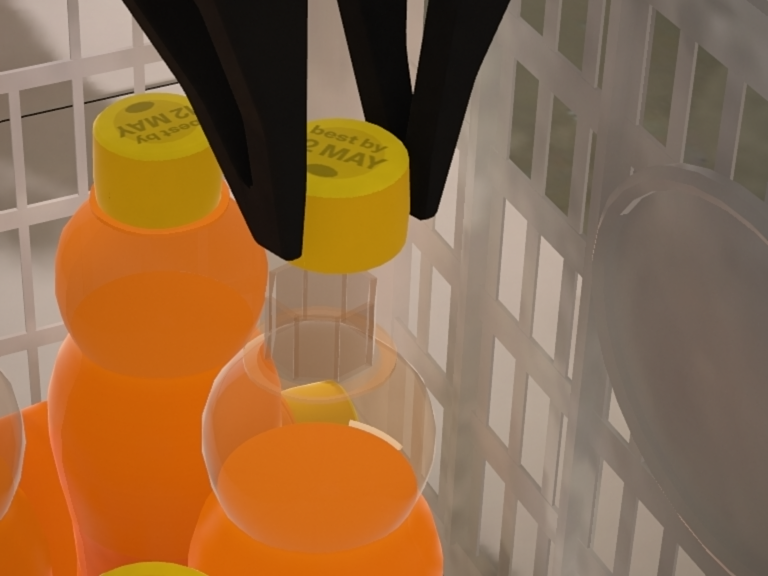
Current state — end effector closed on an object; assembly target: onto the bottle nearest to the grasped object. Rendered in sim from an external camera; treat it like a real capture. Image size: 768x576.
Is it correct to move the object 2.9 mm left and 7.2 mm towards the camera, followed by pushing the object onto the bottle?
Yes. It's already straight, so go ahead.
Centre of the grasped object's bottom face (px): (337, 233)
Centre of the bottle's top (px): (321, 287)
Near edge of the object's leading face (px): (336, 274)
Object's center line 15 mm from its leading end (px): (337, 169)
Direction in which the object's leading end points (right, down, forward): [-0.01, 0.81, 0.59]
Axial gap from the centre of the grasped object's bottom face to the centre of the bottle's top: 8.1 mm
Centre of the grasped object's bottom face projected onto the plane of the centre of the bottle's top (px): (336, 266)
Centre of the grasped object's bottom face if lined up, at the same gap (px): (322, 253)
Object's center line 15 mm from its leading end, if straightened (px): (338, 168)
